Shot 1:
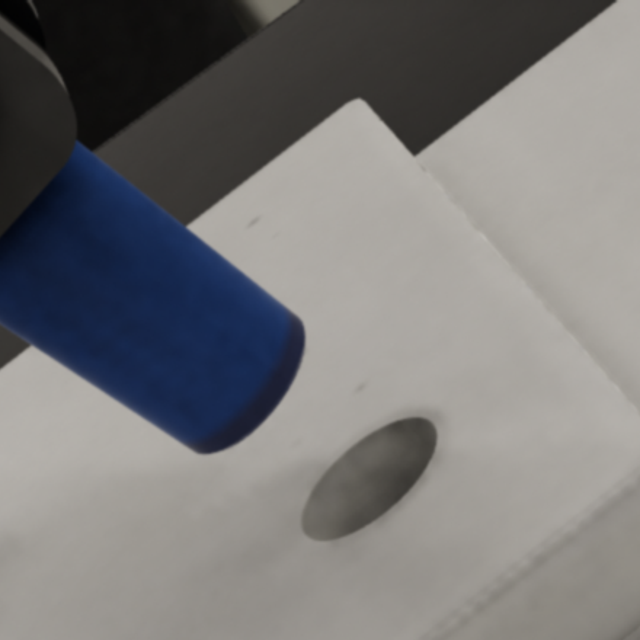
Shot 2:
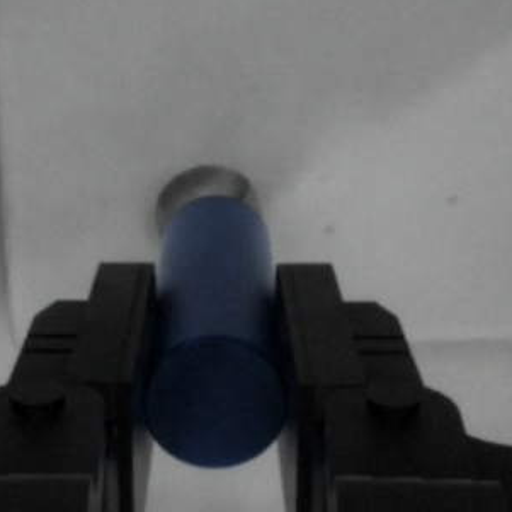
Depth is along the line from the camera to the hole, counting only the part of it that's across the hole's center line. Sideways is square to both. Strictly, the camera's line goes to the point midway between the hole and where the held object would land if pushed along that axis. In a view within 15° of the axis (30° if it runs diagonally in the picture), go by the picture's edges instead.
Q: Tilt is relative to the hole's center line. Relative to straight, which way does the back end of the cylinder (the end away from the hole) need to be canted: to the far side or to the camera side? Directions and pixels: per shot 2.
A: Far side
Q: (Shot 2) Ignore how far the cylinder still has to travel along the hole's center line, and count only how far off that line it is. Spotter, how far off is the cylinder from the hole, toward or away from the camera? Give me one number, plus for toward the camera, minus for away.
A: +1.9 mm
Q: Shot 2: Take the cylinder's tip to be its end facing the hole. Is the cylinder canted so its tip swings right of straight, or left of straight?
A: Right
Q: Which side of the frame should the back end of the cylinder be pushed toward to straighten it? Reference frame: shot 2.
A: Right
